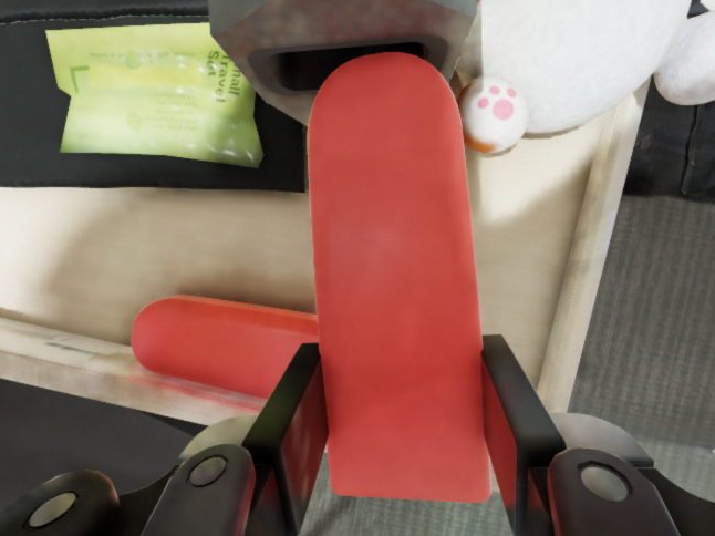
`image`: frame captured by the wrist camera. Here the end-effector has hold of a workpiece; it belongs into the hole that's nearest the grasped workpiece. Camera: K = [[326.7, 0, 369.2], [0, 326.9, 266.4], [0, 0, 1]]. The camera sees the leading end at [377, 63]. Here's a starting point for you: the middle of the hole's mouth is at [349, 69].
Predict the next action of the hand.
Swing the workpiece's tail end 2 degrees to the left and 6 degrees toward the viewer, pivoting on its leading end. Roll it 6 degrees clockwise, as seen from its tail end. Shift the workpiece 6.6 mm to the left and 2.6 mm away from the viewer. Then guide it straight in.
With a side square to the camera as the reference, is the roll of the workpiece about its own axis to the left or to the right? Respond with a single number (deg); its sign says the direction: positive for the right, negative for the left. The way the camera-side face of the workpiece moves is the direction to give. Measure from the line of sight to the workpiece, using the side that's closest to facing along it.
-5
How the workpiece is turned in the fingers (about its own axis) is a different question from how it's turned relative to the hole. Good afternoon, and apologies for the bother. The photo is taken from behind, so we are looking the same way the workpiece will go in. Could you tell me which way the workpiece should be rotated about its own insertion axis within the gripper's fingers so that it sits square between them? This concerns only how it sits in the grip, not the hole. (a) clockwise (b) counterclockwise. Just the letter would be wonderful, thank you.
a
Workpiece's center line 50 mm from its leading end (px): [393, 277]
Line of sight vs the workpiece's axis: 67 degrees
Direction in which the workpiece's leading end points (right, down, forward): [-0.08, -0.98, -0.15]
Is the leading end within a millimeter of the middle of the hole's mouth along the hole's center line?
Yes
